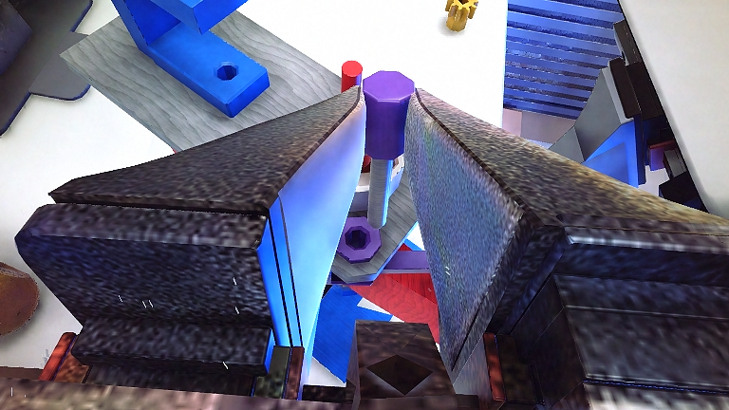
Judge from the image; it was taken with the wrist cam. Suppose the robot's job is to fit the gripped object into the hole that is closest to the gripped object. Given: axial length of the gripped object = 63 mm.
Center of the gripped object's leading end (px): (376, 225)
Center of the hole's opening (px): (357, 237)
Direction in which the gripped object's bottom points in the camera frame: [-0.03, 0.62, 0.78]
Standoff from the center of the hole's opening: 7 mm
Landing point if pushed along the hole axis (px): (374, 231)
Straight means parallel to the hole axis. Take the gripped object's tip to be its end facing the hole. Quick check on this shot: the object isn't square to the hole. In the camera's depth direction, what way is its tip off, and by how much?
Toward the camera, 13.2°
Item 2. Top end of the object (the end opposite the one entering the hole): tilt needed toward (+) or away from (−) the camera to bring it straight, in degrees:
13.2°
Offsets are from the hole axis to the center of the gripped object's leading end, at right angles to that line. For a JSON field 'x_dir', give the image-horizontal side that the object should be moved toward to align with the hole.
left
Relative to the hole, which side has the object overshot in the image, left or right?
Right
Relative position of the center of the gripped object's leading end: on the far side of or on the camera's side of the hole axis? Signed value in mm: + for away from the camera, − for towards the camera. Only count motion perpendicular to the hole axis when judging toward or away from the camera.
4
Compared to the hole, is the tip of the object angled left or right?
Right.
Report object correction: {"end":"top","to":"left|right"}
{"end":"top","to":"right"}
